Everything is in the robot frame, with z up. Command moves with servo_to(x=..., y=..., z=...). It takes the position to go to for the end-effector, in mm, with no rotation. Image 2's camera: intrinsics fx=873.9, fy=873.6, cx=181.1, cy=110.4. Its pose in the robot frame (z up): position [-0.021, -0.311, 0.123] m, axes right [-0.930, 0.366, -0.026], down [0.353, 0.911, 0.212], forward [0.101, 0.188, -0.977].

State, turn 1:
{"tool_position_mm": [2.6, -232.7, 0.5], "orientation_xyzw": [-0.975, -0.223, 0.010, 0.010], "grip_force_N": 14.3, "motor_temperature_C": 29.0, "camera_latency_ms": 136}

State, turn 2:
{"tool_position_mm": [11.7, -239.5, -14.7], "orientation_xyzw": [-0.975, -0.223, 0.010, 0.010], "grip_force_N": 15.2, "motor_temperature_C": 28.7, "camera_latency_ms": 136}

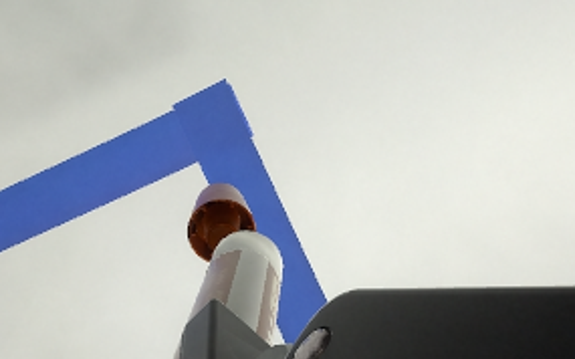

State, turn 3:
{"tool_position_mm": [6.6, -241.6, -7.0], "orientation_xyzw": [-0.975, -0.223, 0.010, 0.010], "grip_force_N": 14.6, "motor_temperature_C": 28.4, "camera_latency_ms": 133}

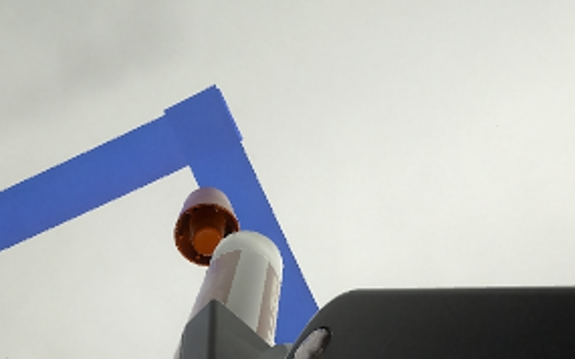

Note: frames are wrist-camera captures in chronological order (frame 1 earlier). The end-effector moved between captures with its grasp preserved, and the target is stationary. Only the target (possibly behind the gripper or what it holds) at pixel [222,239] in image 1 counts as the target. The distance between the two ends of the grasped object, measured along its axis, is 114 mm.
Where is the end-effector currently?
[6.6, -241.6, -7.0]
